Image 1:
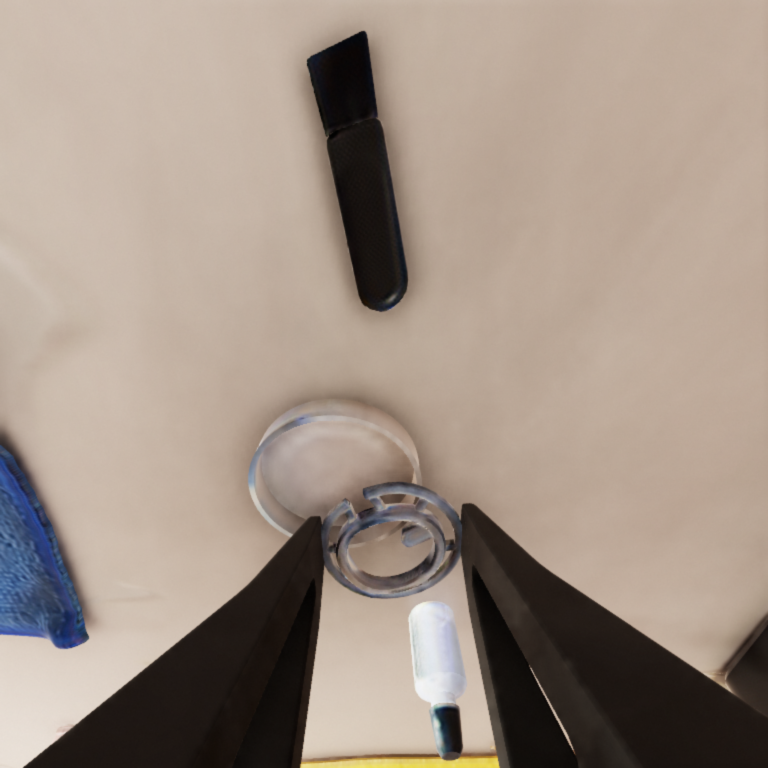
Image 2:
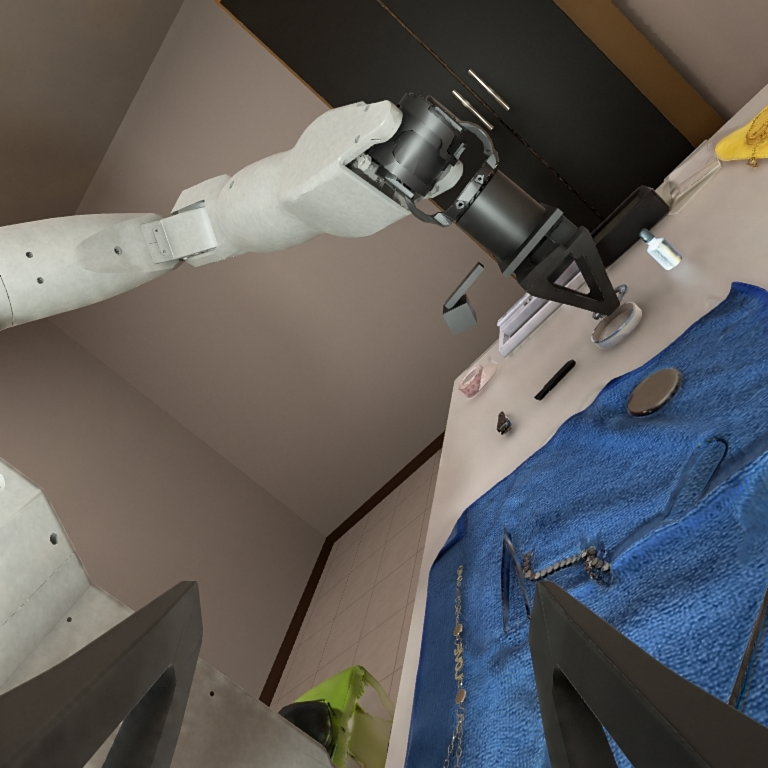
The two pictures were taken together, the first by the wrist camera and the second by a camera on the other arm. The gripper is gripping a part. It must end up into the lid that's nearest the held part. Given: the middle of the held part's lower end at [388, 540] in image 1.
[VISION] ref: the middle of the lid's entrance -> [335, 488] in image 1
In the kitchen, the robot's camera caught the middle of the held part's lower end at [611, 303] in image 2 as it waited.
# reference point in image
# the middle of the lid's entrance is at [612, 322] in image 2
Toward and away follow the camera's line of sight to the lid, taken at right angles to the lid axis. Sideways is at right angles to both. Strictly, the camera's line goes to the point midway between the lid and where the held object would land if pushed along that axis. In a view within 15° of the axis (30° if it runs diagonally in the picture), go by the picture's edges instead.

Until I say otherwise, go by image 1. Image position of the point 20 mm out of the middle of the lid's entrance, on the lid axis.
[327, 548]

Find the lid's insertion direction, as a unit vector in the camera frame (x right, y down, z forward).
[-0.01, -0.47, 0.88]

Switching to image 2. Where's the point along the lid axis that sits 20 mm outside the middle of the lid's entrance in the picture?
[596, 307]

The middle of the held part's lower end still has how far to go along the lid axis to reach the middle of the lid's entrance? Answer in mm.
8.6 mm

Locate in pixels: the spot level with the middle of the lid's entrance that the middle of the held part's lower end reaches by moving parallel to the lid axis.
[617, 309]

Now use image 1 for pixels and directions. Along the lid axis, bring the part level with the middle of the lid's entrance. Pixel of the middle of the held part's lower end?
[388, 516]

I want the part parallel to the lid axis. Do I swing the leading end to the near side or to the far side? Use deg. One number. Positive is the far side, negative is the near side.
-4

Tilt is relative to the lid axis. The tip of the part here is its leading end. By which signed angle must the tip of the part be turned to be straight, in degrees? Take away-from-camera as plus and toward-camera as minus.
-4°

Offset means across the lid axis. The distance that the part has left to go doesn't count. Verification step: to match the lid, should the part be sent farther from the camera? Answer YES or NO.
NO
